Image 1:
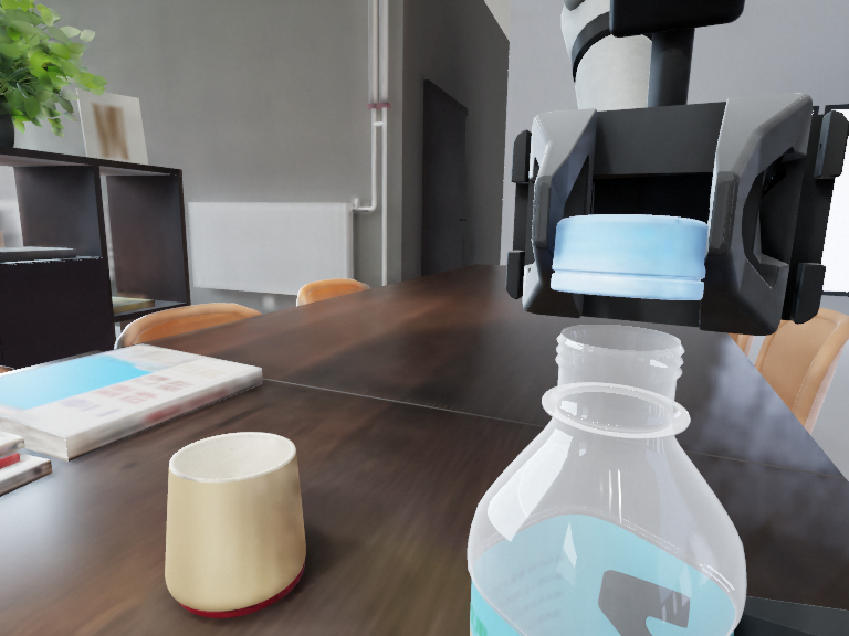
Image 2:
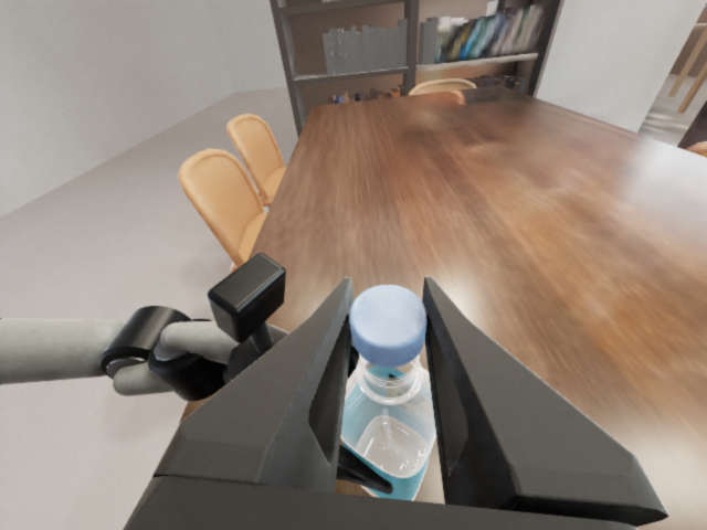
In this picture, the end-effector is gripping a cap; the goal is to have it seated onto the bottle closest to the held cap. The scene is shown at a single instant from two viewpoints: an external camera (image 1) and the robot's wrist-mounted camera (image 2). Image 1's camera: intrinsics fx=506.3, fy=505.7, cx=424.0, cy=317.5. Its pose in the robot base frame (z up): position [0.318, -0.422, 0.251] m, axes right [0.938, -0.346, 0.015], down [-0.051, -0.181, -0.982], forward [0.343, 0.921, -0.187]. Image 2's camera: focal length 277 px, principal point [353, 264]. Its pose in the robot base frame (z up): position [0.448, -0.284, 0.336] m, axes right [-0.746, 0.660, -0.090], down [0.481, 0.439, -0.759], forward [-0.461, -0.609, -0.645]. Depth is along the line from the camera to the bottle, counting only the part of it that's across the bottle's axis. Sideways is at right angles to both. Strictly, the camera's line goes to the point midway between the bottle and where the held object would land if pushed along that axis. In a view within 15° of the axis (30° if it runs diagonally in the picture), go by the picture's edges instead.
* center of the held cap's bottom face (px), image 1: [622, 294]
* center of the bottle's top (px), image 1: [618, 338]
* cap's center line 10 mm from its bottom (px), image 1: [627, 248]
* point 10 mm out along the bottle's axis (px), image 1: [622, 294]
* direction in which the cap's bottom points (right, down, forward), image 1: [-0.06, 0.99, 0.11]
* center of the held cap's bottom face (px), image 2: [387, 333]
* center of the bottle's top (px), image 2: [388, 351]
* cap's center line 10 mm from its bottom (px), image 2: [387, 320]
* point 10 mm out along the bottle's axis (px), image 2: [388, 338]
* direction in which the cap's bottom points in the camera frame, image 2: [0.10, 0.70, 0.71]
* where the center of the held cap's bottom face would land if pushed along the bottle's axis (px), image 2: [388, 347]
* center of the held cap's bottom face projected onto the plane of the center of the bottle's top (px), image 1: [618, 340]
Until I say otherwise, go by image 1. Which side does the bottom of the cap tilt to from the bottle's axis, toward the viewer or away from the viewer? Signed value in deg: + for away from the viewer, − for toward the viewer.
-5
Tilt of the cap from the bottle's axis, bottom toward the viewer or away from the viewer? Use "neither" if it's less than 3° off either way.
toward
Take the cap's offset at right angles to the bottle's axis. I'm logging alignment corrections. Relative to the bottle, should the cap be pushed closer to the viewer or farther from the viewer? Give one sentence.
It should be pushed farther from the viewer.
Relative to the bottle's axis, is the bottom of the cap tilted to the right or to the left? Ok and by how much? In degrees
left, 1°
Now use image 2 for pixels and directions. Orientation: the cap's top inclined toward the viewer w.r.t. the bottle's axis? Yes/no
yes
